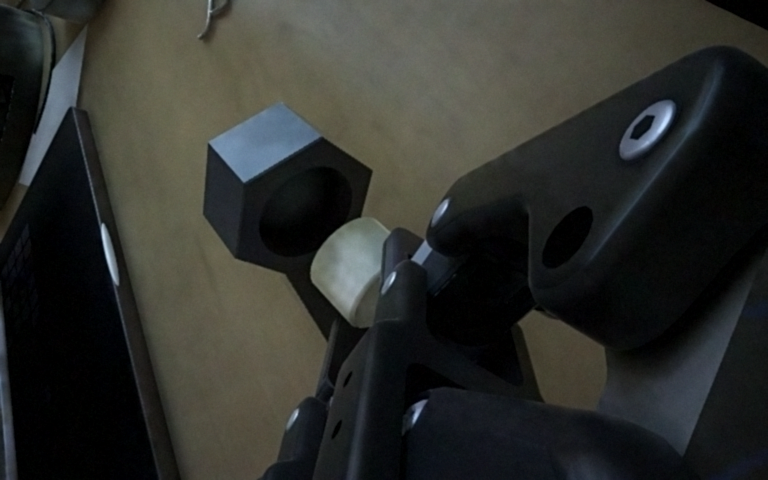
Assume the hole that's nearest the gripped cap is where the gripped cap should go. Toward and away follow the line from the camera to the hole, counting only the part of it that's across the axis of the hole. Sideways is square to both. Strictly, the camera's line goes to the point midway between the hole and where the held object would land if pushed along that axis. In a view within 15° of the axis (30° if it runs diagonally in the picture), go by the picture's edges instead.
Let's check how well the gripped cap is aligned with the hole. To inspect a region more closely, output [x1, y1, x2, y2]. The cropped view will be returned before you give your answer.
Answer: [250, 160, 470, 380]
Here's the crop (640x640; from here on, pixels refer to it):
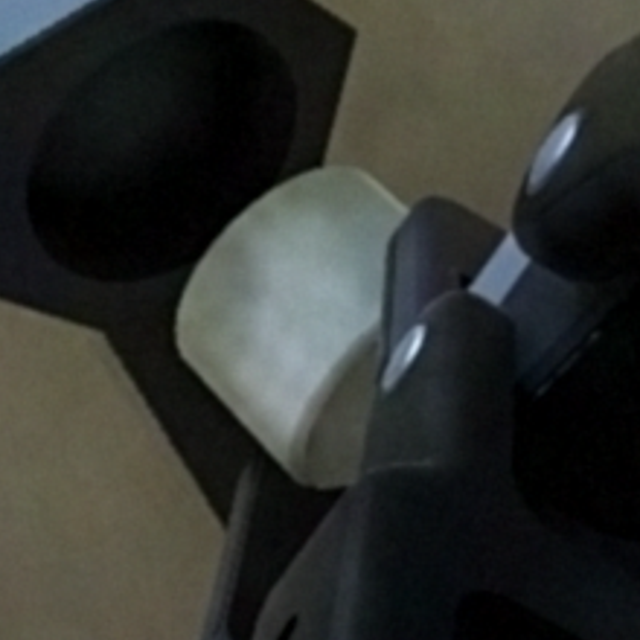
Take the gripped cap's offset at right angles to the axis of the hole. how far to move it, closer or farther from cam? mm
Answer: closer, 13.0 mm
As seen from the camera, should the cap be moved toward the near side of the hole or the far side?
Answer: near
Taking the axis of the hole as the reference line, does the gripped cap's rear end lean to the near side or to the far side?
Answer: Far side
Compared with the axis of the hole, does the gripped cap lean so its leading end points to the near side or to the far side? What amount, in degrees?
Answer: Near side, 8 deg
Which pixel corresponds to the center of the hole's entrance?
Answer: x=168, y=156
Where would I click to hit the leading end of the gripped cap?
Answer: x=283, y=272
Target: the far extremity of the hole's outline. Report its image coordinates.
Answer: x=238, y=228
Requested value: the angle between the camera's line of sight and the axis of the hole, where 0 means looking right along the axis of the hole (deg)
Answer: 45 deg
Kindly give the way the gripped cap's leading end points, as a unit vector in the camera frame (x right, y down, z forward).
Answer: [-0.64, -0.59, 0.48]
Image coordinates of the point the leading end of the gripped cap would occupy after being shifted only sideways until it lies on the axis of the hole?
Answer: x=221, y=211
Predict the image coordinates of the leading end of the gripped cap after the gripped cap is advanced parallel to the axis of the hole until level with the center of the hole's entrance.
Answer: x=231, y=218
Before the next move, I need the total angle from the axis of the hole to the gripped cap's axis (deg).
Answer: 8 deg
